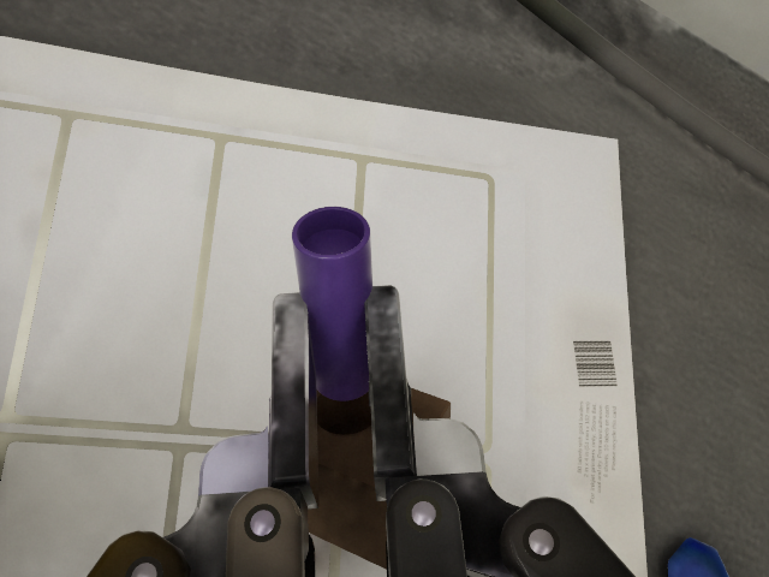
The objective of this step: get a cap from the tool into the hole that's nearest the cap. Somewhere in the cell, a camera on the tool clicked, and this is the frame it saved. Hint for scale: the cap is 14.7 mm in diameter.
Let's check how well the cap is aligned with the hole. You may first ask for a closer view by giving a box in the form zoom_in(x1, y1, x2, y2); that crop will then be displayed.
zoom_in(130, 170, 460, 500)
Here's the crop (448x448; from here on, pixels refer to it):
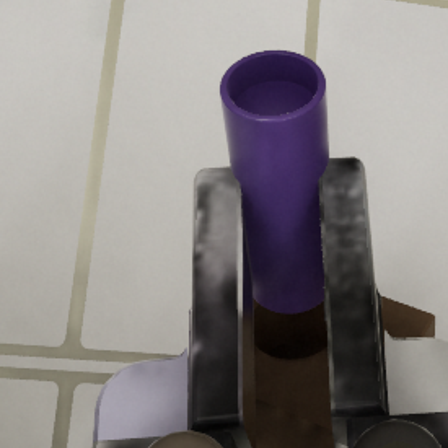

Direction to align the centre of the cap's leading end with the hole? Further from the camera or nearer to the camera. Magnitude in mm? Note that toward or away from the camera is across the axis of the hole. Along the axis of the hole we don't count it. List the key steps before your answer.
Leading end at [291, 277], hole at [293, 323]
Gap along the axis ≈ 10.6 mm
Pushed straight in, it lands at [295, 321]
Its miss has a component of 2.5 px further from the camera
Scale that way ≈ 4.28 px/mm
Offset = 2.5 / 4.28 = 0.6 mm
Answer: Nearer, 0.6 mm

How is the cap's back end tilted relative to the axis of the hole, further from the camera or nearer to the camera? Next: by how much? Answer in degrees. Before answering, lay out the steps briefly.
If it were straight, the cap would be seen about 45° from end-on
It's seen about 36° from end-on
Its back end leans 45 - 36 = 9° nearer to the camera, so its leading end points further from the camera
Answer: Nearer, 9°

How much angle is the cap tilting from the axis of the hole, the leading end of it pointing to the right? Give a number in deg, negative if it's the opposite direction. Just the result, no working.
0

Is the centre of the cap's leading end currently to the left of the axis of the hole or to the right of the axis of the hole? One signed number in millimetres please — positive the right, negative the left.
0.3

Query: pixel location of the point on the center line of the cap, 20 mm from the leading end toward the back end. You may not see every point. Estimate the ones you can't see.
[283, 200]

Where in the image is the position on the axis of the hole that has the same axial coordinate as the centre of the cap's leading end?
[289, 280]
